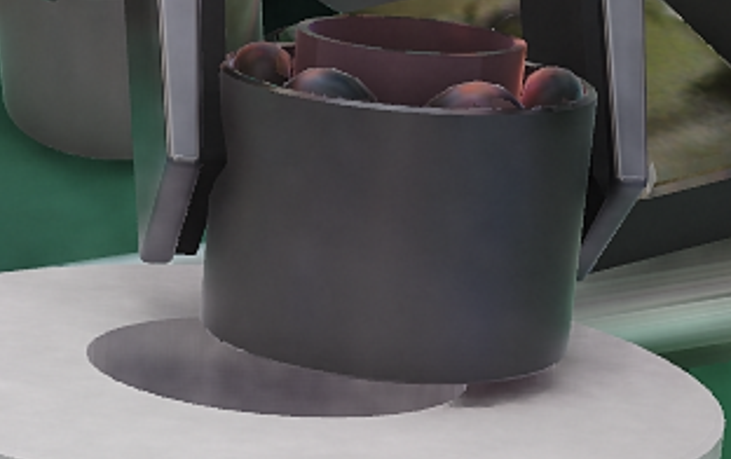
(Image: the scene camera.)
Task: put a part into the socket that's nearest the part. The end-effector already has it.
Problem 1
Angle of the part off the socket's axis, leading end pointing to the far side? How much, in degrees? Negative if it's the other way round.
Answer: +1

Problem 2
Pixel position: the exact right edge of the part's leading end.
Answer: (567, 349)

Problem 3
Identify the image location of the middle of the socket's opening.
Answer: (276, 364)

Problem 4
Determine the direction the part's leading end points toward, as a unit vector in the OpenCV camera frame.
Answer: [-0.06, 0.96, 0.28]

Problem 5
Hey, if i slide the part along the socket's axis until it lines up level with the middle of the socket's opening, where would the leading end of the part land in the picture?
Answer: (380, 354)

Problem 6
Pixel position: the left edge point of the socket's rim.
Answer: (86, 347)

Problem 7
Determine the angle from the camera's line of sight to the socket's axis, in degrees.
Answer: 75°

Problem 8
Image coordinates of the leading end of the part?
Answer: (382, 332)

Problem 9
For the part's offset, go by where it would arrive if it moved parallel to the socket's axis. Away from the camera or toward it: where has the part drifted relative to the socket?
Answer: Away from it

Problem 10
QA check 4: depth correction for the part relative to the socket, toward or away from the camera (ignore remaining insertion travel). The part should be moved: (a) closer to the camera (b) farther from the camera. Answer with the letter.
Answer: a
